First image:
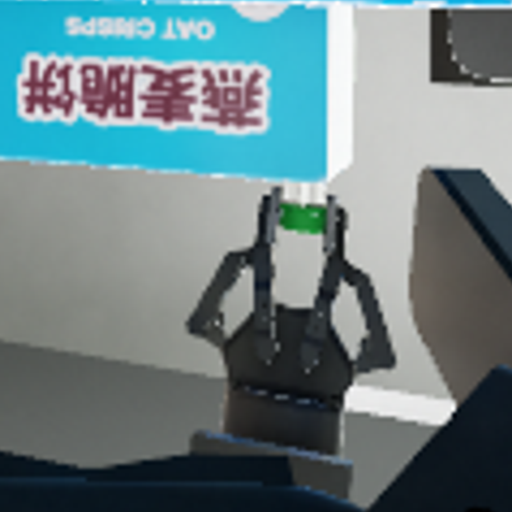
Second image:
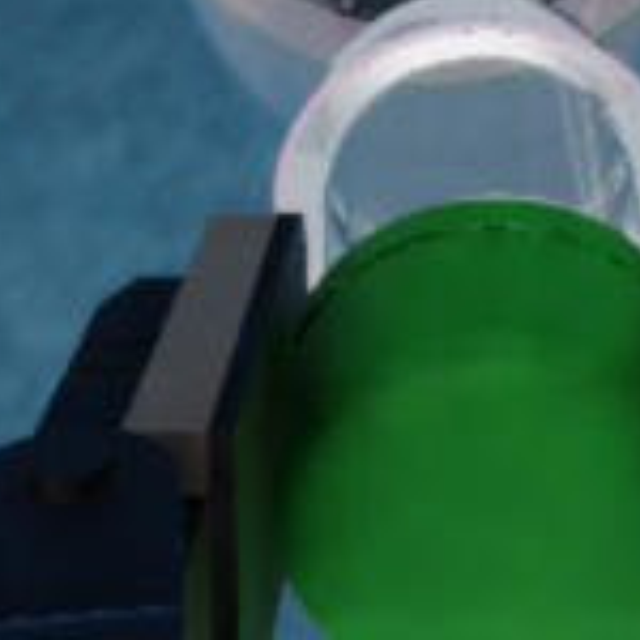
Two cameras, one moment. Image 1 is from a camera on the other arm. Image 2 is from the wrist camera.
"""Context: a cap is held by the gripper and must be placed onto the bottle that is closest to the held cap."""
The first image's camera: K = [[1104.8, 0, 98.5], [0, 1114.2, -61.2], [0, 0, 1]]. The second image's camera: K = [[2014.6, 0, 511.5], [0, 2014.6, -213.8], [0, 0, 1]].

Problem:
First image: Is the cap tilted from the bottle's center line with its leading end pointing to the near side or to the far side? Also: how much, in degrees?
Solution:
Far side, 5°
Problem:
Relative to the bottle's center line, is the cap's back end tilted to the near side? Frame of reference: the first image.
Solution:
Yes
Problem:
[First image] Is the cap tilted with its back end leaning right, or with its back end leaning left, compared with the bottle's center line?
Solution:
Left
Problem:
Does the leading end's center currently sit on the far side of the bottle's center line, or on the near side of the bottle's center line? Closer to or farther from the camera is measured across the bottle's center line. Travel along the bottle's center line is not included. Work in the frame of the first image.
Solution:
Far side
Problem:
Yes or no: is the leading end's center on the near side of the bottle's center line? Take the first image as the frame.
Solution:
No
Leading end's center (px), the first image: (304, 204)
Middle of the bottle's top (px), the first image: (304, 201)
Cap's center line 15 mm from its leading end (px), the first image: (302, 227)
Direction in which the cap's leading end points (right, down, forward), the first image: [0.11, -0.99, 0.11]
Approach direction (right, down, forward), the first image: [0.02, -1.00, 0.05]
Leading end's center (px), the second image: (495, 378)
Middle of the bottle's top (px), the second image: (493, 333)
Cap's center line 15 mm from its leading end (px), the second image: (496, 518)
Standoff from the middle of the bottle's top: 2 mm
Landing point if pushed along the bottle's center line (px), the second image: (494, 359)
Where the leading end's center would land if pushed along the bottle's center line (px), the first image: (304, 201)
